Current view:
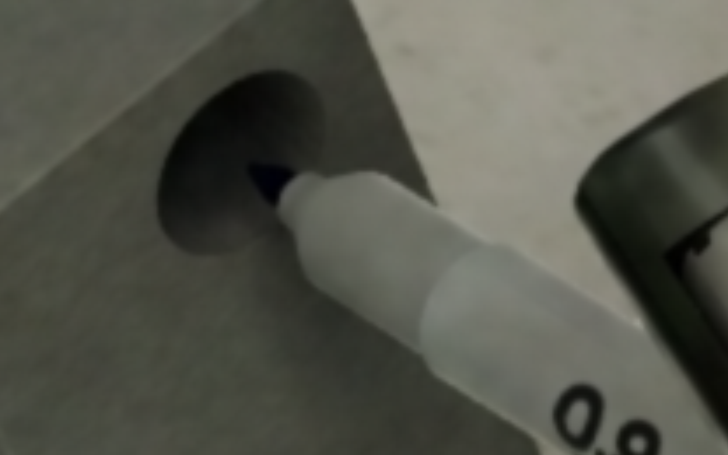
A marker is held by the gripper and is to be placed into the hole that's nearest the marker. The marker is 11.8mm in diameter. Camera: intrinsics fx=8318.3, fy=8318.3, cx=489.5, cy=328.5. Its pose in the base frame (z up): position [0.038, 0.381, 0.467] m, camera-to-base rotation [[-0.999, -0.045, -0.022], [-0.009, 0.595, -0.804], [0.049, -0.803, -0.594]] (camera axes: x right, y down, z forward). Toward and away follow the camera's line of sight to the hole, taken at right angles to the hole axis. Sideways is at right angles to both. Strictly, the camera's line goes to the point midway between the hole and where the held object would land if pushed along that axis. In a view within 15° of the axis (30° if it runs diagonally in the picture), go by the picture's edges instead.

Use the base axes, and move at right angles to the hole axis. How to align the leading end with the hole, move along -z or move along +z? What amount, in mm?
0 mm
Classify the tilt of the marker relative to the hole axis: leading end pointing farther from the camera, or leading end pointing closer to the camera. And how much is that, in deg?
farther, 5°
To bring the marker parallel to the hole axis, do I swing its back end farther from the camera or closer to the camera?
farther
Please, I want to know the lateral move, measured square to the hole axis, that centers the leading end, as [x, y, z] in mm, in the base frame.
[0.0, 0.0, -0.3]
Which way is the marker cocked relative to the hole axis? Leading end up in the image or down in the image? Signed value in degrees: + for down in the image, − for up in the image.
4
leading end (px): (249, 166)
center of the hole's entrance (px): (241, 163)
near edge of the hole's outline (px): (188, 120)
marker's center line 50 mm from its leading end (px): (640, 415)
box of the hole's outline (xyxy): [157, 70, 325, 256]
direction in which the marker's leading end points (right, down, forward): [-0.62, -0.39, 0.68]
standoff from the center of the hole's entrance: 1 mm
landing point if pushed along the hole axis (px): (242, 160)
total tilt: 7°
